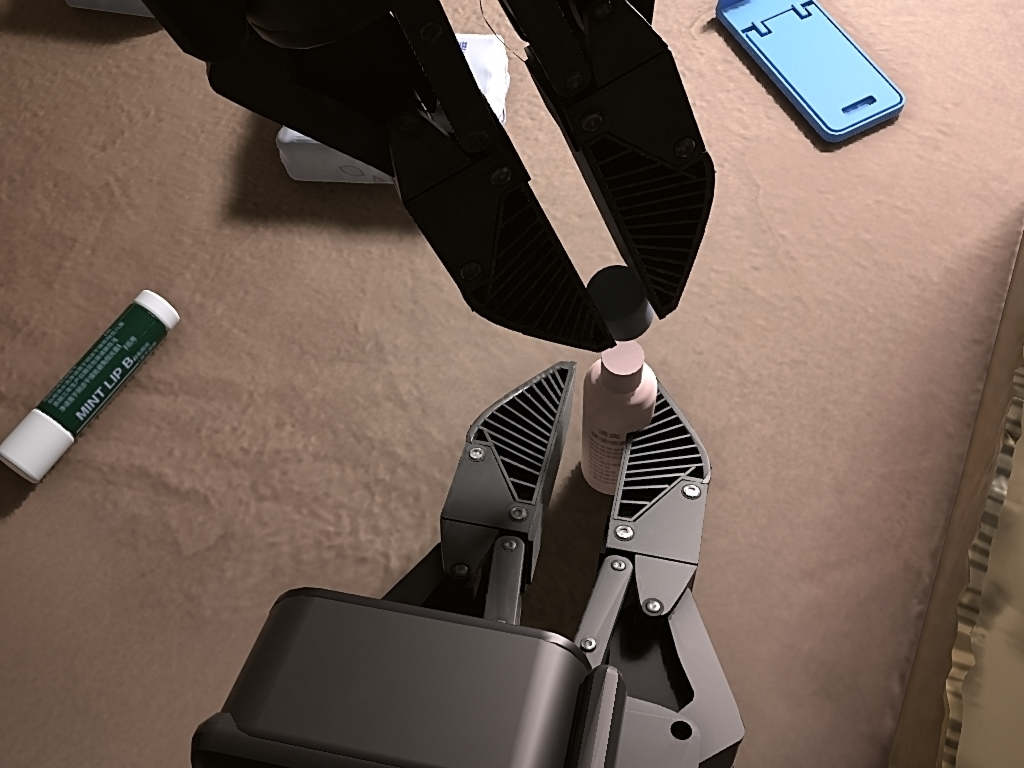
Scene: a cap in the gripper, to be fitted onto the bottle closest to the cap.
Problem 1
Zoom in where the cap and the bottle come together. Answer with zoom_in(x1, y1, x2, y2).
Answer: zoom_in(550, 260, 720, 430)
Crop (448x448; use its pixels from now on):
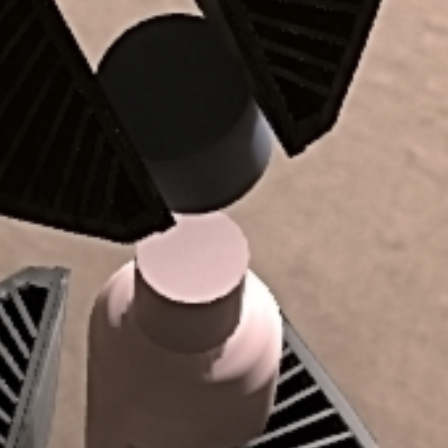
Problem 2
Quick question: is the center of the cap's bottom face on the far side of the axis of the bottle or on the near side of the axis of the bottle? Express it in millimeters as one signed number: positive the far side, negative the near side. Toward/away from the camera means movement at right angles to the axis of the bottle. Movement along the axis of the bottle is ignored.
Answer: +4
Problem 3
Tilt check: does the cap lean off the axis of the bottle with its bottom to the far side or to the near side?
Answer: Far side
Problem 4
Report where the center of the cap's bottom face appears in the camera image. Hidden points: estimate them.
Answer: (198, 148)
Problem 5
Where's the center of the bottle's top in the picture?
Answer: (192, 253)
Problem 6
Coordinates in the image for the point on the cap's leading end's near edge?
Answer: (195, 219)
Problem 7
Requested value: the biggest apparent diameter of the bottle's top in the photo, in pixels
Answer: 113 px
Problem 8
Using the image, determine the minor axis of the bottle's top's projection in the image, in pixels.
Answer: 97 px
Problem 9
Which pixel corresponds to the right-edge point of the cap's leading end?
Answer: (275, 146)
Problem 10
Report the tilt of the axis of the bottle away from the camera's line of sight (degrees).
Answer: 30 deg
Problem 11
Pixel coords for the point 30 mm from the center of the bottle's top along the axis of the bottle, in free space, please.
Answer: (205, 91)
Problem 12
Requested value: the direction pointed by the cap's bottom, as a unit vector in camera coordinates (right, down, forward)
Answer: [0.27, 0.36, 0.89]
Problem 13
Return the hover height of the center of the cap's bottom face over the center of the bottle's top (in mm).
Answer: 14 mm
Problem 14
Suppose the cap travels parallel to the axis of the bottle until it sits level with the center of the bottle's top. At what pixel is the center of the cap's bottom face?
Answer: (192, 221)
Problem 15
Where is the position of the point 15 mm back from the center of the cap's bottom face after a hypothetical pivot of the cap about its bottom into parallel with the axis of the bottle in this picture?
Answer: (205, 63)
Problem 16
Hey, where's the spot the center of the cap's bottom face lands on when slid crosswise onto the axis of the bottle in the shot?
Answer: (198, 181)
